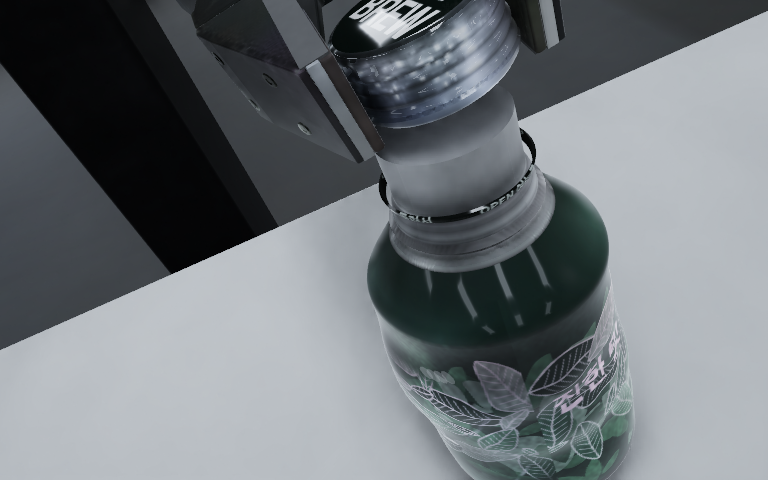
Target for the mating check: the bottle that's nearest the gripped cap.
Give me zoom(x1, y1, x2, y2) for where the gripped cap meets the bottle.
zoom(290, 0, 620, 330)
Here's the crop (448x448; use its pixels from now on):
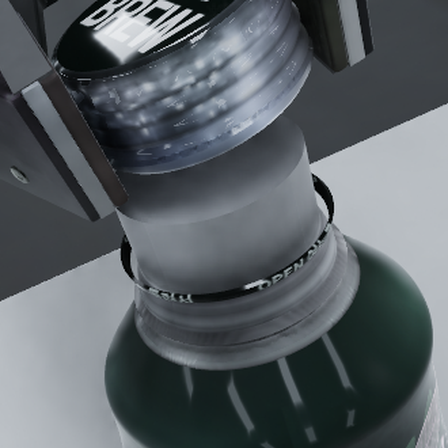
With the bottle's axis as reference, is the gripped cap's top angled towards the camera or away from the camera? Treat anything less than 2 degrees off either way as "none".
none
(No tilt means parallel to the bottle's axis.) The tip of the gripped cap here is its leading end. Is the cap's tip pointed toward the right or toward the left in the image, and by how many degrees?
Toward the right, 8°
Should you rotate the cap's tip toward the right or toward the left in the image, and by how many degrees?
Toward the left, 8°
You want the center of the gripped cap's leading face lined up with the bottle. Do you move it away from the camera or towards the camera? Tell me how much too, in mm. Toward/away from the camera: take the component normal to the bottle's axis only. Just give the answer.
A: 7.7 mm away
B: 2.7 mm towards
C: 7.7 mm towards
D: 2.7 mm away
B
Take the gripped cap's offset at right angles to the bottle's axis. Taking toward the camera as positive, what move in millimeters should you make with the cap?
2.7 mm
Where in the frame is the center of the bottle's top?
(204, 163)
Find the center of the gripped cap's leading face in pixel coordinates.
(201, 103)
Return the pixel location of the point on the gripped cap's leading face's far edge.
(186, 57)
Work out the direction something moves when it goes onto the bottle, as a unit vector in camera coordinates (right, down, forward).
[0.31, 0.71, 0.63]
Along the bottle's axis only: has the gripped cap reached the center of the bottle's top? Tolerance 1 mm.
no
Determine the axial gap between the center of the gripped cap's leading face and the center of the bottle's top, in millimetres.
9.2 mm
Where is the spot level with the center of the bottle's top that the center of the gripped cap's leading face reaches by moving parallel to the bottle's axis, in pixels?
(214, 151)
